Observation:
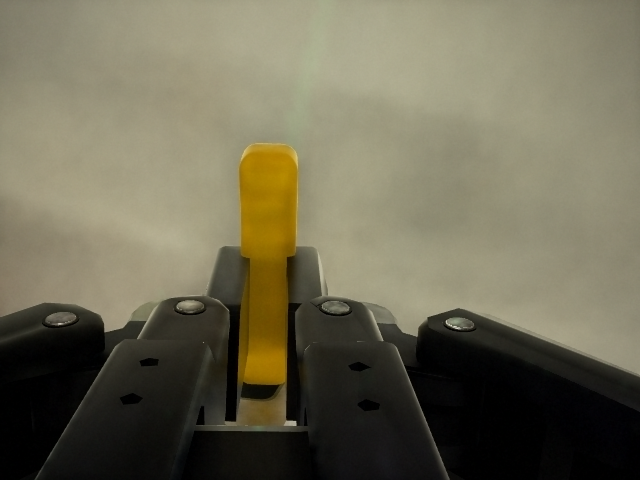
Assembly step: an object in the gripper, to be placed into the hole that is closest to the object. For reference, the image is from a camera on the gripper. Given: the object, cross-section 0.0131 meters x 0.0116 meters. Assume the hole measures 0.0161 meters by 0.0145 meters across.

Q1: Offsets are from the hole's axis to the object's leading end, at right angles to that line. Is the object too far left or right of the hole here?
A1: right
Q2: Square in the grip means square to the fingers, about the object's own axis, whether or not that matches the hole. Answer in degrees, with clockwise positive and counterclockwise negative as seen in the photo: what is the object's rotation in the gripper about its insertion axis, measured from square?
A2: +3.0°
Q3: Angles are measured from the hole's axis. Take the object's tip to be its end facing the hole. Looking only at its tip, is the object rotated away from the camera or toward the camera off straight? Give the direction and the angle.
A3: Away from the camera, 10.5°
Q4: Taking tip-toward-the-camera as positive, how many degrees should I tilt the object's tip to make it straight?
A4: 10.5 degrees
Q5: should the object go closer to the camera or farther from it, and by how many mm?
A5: closer to the camera, 1 mm
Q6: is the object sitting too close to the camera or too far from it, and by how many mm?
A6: too far from the camera, 1 mm
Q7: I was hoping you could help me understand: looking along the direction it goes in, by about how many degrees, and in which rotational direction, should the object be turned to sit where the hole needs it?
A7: 10.7° clockwise
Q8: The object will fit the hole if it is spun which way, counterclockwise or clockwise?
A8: clockwise
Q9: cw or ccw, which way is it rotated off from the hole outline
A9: ccw
